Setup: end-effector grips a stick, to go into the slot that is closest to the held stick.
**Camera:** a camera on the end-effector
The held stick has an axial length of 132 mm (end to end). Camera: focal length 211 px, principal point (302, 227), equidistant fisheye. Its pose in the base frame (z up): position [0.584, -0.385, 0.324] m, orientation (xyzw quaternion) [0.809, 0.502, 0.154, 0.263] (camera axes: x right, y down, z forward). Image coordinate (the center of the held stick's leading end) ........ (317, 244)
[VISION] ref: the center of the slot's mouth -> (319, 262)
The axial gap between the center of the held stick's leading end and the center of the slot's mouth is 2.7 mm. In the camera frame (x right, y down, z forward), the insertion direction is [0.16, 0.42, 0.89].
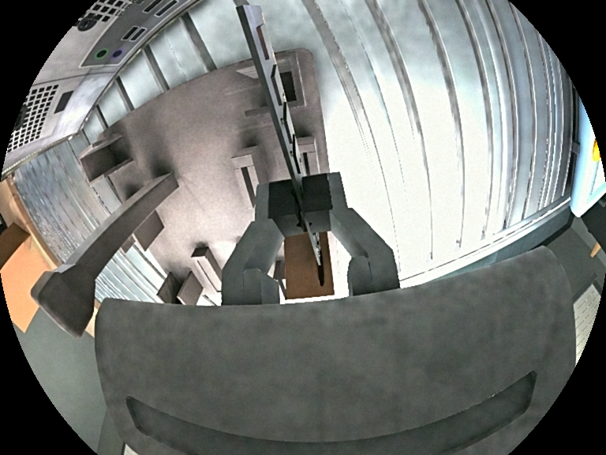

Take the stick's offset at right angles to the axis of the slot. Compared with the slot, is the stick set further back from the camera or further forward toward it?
Further back
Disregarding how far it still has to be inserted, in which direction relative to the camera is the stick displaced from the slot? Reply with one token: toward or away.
away
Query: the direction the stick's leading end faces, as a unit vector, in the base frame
[0.88, -0.25, -0.42]
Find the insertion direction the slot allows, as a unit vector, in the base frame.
[0.84, -0.25, -0.49]
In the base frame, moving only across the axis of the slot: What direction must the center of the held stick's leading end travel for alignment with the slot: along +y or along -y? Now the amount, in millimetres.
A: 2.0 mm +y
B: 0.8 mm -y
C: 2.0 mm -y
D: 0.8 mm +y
C
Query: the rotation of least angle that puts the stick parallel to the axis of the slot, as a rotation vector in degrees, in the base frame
[1, 5, -1]
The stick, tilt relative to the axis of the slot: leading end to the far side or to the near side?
Near side
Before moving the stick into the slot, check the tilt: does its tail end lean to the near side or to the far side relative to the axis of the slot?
Far side
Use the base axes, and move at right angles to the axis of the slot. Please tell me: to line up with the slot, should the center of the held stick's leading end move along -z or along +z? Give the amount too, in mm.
+z, 10.7 mm
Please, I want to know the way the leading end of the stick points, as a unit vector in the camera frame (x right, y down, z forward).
[0.18, 0.49, 0.85]
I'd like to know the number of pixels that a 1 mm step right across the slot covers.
1.5
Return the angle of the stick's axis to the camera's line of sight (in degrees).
26°
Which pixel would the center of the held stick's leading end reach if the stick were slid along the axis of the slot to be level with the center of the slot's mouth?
(317, 245)
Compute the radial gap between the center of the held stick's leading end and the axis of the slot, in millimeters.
12.3 mm
